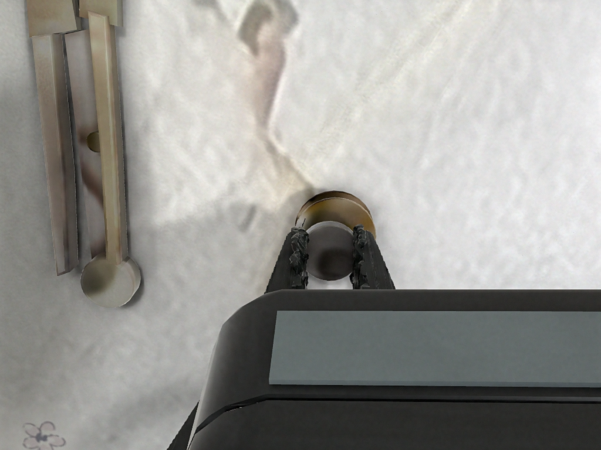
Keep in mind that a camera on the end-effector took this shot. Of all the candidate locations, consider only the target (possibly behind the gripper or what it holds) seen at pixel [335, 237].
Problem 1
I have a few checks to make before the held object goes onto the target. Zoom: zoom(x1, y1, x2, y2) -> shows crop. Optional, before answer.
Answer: zoom(230, 150, 390, 310)
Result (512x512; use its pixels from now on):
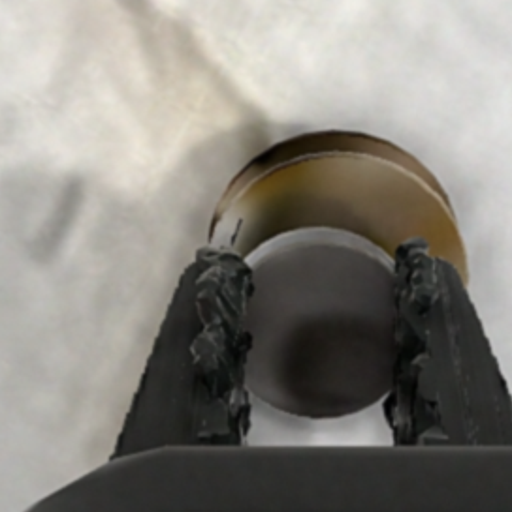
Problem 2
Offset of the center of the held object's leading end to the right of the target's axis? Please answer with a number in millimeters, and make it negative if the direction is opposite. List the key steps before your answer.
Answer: Leading end at (318, 314), target at (336, 281)
Gap along the axis ≈ 1.3 mm
Pushed straight on, it lands at (317, 309)
Its miss has a component of 21.1 px left
Scale that way ≈ 11.17 px/mm
Offset = 21.1 / 11.17 = 1.9 mm
Answer: -1.9
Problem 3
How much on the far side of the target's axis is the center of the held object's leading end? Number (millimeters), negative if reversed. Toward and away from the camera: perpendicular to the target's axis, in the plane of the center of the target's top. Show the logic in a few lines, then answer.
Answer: Leading end at (318, 314), target at (336, 281)
Gap along the axis ≈ 1.3 mm
Pushed straight on, it lands at (317, 309)
Its miss has a component of 26.6 px to the far side
Scale that way ≈ 10.41 px/mm
Offset = 26.6 / 10.41 = 2.6 mm
Answer: 2.6
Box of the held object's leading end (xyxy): [224, 226, 413, 399]
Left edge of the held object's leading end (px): (223, 321)
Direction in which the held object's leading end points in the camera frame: [0.04, -0.35, 0.94]
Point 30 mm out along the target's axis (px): (351, 421)
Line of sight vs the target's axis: 20°
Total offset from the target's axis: 3.2 mm
